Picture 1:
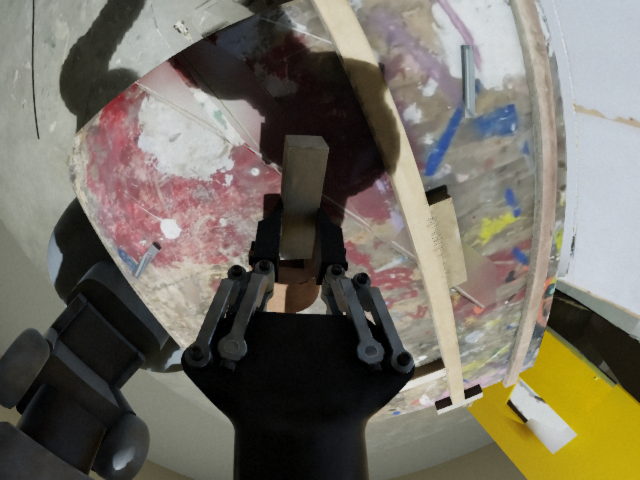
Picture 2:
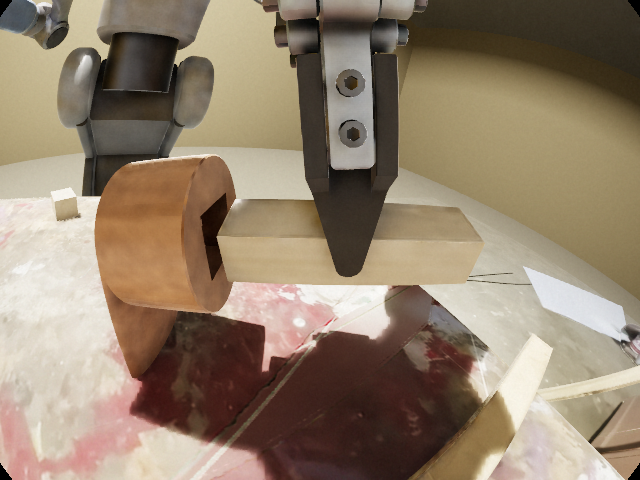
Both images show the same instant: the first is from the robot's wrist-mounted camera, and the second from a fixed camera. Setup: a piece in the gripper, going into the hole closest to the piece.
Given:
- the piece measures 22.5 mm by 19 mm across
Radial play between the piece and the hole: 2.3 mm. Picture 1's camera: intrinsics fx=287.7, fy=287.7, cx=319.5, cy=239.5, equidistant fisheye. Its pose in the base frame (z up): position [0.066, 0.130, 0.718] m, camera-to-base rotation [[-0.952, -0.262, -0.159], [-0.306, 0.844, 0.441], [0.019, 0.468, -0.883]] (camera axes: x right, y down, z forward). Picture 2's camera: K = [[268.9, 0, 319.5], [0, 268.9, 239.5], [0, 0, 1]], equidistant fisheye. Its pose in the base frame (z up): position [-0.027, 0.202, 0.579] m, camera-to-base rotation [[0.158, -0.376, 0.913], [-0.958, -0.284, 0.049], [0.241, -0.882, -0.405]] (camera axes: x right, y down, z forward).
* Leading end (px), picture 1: (294, 250)
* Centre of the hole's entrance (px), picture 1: (286, 255)
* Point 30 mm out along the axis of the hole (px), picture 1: (288, 223)
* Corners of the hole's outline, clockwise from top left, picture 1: (270, 243), (305, 246), (304, 268), (266, 265)
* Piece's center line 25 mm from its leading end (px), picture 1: (296, 223)
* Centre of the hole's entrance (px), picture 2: (218, 233)
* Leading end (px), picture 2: (230, 238)
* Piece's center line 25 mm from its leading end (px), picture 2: (303, 240)
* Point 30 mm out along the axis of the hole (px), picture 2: (299, 234)
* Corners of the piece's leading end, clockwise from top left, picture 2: (235, 198), (241, 240), (227, 281), (216, 236)
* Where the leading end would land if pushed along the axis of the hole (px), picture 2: (213, 238)
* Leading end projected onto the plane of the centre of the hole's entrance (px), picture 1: (293, 256)

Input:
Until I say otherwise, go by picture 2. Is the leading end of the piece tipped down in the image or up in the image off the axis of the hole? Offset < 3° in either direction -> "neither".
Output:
neither

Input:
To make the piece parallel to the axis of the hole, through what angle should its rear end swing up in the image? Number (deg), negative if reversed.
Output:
1

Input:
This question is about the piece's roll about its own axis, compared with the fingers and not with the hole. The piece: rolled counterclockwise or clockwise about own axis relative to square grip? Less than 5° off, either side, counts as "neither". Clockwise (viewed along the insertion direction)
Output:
Counterclockwise

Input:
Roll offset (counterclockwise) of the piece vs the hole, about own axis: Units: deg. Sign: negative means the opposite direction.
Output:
12

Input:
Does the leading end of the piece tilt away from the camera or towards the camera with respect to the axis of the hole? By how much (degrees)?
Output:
0°

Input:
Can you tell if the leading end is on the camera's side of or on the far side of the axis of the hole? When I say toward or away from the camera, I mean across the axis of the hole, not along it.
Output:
Camera's side

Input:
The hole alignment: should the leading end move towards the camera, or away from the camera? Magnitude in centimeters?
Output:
0.49 cm away

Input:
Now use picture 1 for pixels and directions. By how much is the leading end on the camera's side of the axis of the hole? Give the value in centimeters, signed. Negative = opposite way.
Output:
0.06
